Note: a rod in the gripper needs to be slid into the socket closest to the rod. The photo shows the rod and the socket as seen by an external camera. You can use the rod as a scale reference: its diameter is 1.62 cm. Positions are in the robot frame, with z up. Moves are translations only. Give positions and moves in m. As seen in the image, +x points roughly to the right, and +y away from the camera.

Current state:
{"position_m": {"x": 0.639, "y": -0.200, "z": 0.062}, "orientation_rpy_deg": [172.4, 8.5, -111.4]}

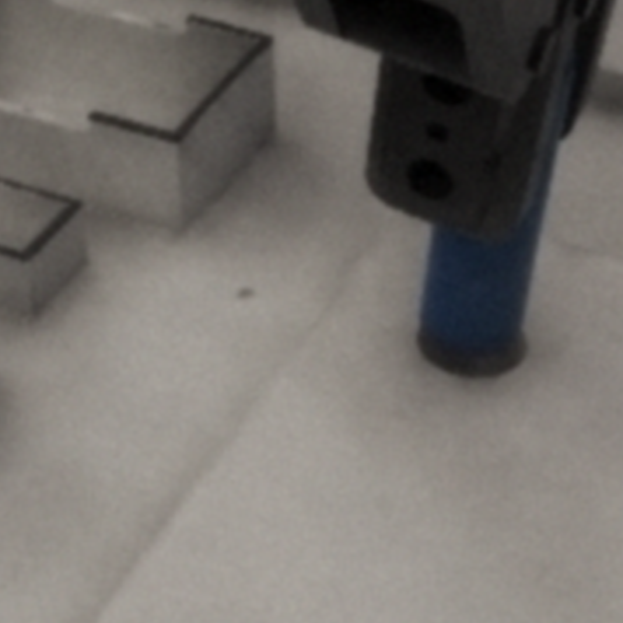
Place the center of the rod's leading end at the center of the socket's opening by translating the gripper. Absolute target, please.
{"x": 0.640, "y": -0.200, "z": 0.058}

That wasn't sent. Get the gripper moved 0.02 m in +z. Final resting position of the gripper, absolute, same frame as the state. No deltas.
{"x": 0.639, "y": -0.200, "z": 0.082}

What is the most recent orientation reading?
[172.4, 8.5, -111.4]
